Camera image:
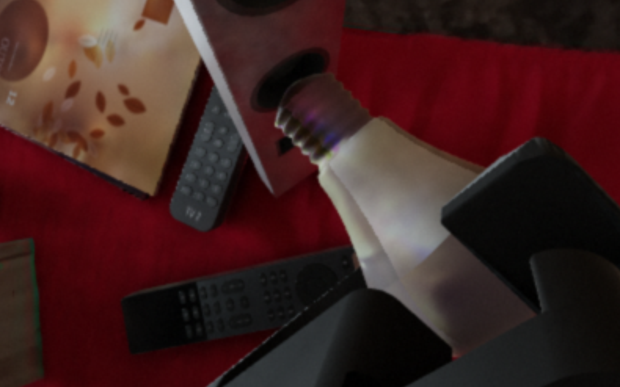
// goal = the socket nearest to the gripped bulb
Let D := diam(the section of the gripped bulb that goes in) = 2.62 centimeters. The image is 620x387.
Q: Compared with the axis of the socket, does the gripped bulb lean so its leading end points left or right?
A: left
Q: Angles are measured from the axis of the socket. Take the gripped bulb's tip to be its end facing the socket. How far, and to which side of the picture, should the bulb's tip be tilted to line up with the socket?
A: 5° to the right
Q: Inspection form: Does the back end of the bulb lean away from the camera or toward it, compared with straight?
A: The back end leans 7° away from the camera.
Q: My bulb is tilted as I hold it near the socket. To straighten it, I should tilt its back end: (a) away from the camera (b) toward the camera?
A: b
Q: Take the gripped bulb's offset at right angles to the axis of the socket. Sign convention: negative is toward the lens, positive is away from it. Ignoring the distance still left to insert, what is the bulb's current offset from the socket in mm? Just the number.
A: -4.7
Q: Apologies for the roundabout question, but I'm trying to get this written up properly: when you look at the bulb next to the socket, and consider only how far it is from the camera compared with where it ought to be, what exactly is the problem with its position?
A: It's too close to the camera
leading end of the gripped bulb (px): (293, 87)
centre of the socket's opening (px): (292, 81)
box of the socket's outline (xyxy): [256, 52, 324, 108]
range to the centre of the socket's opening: 13.9 cm
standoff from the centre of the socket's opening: 4.3 mm
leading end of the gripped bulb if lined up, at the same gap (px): (299, 90)
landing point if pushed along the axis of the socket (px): (286, 78)
